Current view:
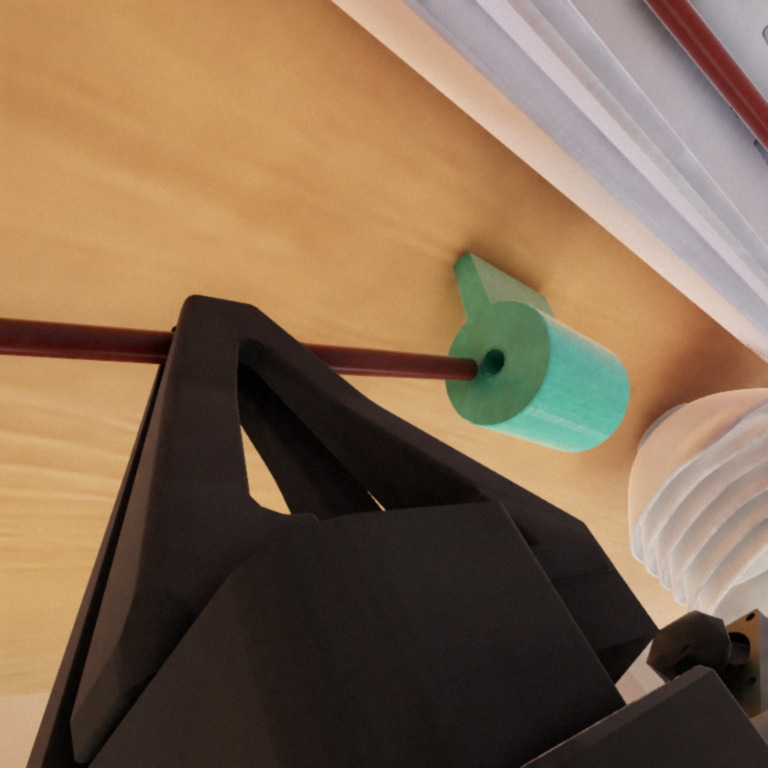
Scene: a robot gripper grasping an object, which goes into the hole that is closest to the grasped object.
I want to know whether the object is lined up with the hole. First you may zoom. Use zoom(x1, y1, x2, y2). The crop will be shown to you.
zoom(350, 260, 500, 410)
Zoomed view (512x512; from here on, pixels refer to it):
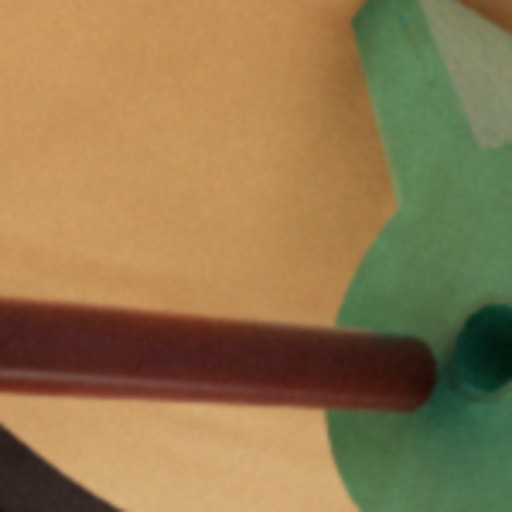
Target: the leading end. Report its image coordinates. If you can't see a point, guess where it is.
(404, 373)
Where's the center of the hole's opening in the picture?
(489, 348)
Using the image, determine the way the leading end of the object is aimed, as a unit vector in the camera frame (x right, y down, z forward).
[0.73, 0.03, 0.69]
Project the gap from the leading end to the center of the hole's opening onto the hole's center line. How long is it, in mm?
1.8 mm
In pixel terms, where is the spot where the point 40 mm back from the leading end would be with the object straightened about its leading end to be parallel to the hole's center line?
(28, 225)
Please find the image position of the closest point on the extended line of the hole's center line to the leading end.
(475, 342)
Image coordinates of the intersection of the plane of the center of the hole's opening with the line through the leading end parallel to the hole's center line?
(419, 379)
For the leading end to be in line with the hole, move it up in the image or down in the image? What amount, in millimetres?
Up, 4.4 mm
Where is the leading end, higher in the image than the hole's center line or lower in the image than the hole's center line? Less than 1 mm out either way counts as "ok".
Lower
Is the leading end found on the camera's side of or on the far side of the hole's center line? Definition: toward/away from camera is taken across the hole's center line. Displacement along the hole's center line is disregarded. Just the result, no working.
Far side
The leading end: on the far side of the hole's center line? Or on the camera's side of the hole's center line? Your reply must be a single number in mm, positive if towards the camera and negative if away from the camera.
-5.6
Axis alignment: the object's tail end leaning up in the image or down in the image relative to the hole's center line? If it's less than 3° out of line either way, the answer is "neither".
Down
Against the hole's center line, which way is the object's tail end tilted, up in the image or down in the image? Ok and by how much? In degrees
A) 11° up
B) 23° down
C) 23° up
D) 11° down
D
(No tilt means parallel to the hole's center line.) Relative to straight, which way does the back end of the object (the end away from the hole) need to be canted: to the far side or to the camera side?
Far side
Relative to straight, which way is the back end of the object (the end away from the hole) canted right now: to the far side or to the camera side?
Camera side
